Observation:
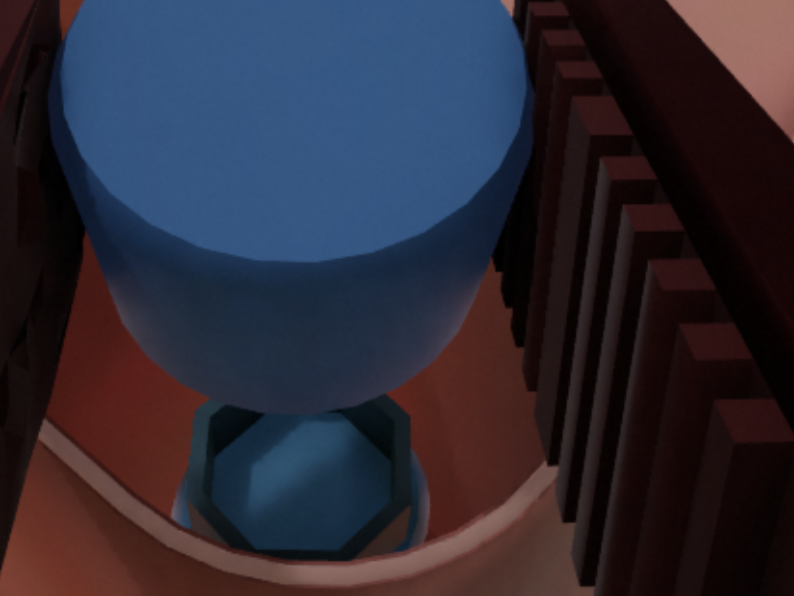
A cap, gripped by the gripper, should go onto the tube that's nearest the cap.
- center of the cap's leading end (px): [295, 251]
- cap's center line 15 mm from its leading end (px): [295, 124]
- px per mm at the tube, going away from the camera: 10.7
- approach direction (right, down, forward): [-0.03, 0.64, 0.77]
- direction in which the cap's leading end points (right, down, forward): [-0.05, 0.59, 0.81]
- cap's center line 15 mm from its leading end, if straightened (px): [292, 111]
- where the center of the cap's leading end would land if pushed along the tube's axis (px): [299, 435]
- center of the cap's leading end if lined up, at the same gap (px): [297, 273]
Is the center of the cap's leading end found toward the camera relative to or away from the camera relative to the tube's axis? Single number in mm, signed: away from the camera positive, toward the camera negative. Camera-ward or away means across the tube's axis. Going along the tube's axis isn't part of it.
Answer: 1.8
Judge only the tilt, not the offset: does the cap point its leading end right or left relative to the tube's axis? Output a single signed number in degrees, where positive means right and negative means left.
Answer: -1
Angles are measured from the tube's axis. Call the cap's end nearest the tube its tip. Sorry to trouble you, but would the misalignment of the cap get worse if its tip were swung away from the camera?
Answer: Yes
